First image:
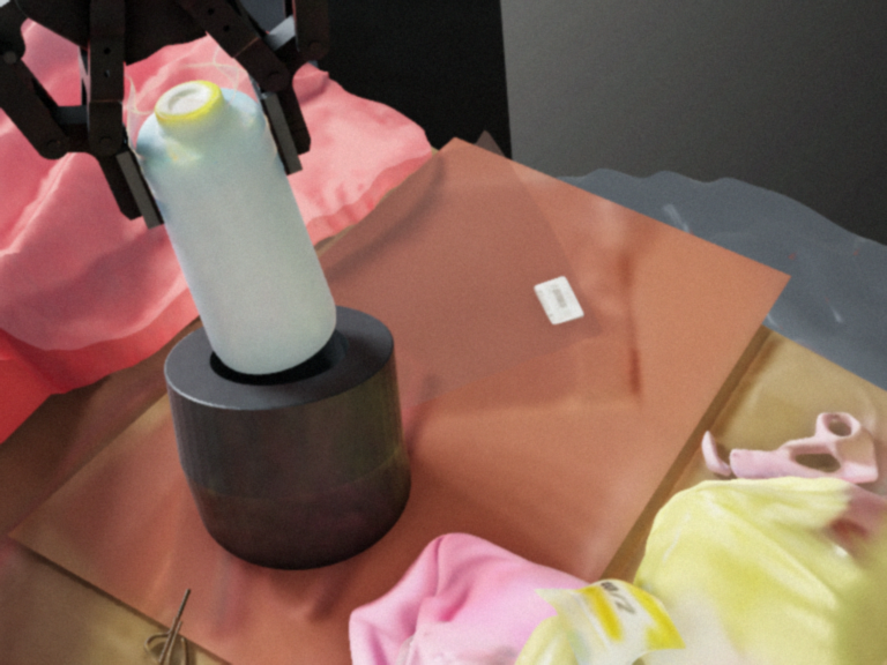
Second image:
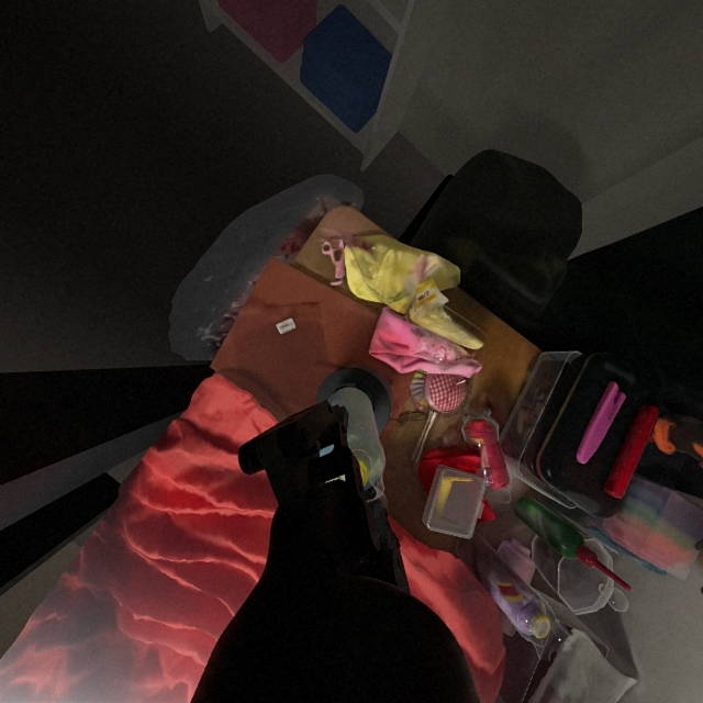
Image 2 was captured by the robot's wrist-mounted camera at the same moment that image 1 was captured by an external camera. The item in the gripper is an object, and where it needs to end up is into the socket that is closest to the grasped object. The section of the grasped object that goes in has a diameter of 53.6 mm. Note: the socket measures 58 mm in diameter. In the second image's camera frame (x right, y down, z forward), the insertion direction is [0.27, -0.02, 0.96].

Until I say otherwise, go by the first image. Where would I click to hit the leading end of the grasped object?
(276,333)

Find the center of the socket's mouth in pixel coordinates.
(279,352)

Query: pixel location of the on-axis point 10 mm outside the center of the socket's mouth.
(276,331)

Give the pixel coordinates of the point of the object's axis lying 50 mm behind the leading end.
(241,241)

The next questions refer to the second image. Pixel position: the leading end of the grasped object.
(349,407)

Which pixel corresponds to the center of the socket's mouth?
(351,406)

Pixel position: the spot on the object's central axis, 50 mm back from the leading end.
(349,427)

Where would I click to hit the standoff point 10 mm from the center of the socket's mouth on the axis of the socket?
(349,408)

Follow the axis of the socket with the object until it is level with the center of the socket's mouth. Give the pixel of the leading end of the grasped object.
(351,405)

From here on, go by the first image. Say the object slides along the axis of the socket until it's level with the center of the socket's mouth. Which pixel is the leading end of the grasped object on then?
(279,352)

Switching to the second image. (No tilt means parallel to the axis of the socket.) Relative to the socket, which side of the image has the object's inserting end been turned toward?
Left

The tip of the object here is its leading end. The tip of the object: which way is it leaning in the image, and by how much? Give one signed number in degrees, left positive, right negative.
16°

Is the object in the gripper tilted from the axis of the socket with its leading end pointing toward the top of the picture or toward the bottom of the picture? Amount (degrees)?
Up, 6 degrees
